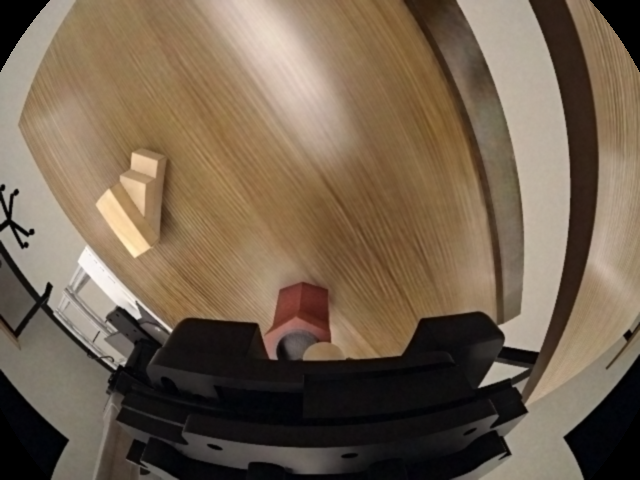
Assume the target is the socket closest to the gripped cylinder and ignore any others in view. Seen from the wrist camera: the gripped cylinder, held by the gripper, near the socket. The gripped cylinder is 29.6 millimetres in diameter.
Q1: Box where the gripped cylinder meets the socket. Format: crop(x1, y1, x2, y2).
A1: crop(250, 270, 420, 440)
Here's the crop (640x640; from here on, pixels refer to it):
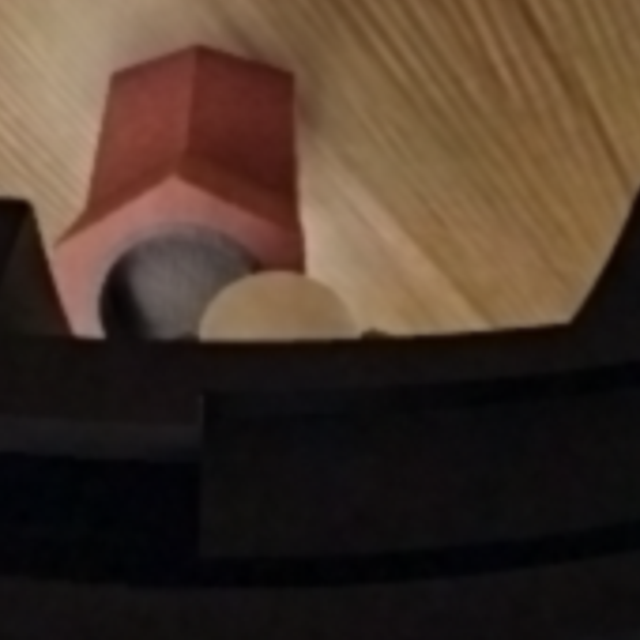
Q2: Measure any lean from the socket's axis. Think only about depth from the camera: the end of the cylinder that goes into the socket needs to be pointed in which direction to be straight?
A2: Away from the camera
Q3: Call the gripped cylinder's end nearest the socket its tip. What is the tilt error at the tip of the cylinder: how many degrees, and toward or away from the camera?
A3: 8° toward the camera
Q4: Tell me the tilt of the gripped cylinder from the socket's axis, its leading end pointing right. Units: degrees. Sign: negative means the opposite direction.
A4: -1
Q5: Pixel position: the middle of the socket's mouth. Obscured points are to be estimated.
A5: [181, 313]
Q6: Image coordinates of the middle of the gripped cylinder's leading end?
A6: [278, 341]
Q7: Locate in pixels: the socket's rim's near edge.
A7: [187, 233]
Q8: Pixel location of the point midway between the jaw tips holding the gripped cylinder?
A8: [274, 351]
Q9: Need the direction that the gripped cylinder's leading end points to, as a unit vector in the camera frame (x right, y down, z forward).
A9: [-0.02, 0.00, 1.00]
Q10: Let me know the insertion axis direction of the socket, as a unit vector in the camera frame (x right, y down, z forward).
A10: [-0.01, 0.14, 0.99]
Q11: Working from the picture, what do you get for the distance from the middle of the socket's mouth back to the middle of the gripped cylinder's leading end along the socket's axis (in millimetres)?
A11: 12.5 mm
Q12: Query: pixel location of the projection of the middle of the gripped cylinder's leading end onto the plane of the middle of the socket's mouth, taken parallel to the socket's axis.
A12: [276, 320]
